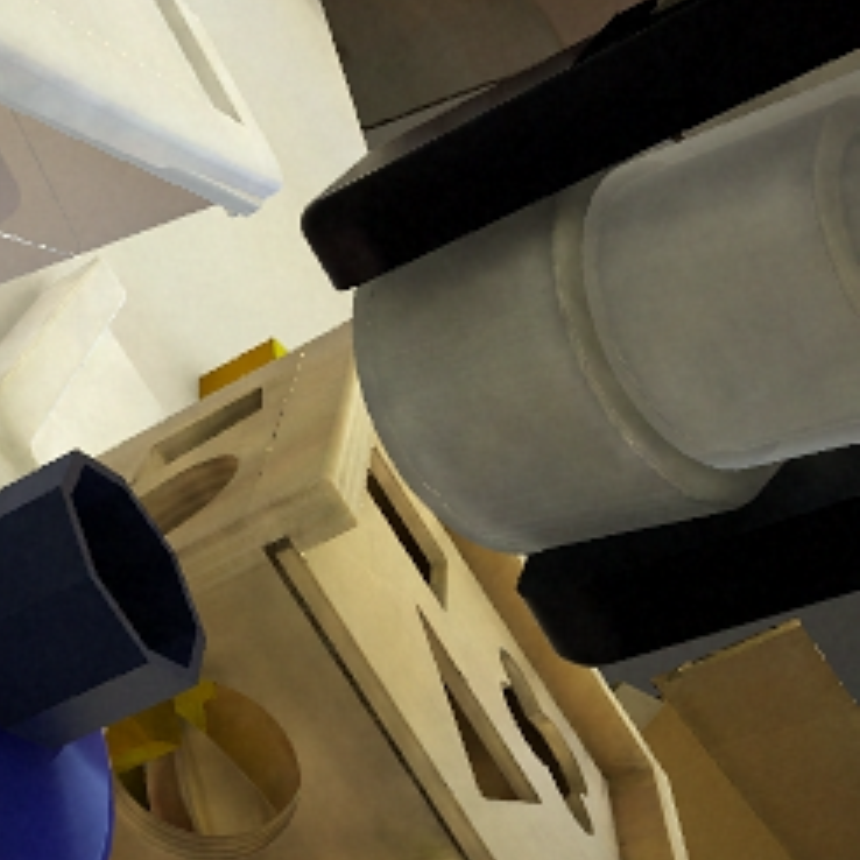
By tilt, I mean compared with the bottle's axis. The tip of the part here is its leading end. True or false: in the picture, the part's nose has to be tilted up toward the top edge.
False
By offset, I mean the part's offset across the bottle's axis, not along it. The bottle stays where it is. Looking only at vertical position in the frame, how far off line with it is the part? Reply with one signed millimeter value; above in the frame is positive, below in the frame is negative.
+0.9 mm
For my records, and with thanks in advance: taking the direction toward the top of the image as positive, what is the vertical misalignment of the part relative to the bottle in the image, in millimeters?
+0.9 mm
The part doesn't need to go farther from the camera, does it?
No, it doesn't.
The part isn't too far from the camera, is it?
Yes, it is.
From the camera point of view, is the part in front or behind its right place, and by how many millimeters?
Behind, 1.9 mm
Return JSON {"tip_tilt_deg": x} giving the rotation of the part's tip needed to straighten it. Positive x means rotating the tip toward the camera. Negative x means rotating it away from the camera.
{"tip_tilt_deg": 30}
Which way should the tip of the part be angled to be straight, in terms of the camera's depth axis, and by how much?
Toward the camera, 30°
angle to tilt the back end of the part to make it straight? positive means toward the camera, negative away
-30°
